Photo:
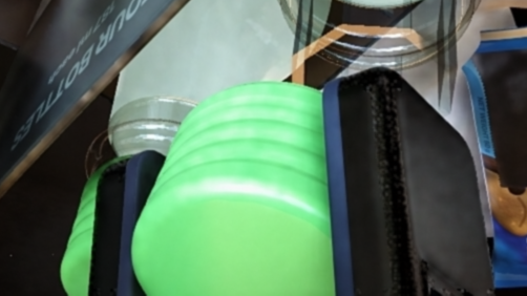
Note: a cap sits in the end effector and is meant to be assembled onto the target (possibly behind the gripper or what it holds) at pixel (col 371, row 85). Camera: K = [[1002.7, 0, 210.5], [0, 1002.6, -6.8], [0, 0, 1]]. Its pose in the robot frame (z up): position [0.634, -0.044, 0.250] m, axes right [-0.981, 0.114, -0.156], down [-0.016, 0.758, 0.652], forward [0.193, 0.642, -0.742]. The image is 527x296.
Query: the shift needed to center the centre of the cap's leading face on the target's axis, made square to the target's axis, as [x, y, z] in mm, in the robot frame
[-9.1, -0.8, 0.0]
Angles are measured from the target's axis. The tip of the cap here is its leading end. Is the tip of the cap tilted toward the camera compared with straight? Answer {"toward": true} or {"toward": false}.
{"toward": false}
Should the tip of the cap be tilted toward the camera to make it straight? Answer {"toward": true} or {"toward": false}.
{"toward": true}
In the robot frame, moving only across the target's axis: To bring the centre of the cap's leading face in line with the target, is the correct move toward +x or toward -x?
-x
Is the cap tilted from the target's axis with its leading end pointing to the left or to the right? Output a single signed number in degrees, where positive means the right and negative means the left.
+6
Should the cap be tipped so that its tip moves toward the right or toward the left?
Its tip should move toward the left.
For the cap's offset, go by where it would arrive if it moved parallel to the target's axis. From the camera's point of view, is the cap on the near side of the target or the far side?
The far side.
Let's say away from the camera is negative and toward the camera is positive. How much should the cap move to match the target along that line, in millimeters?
+1.7 mm
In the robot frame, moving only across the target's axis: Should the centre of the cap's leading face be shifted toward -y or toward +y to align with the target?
-y
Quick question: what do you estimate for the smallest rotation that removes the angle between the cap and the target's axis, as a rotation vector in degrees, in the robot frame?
[-11, -5, 0]
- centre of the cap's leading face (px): [284, 170]
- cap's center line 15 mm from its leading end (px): [256, 267]
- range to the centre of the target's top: 12.1 cm
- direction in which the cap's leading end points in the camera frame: [0.25, -0.50, 0.83]
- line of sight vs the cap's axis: 42°
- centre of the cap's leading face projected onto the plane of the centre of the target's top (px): [295, 87]
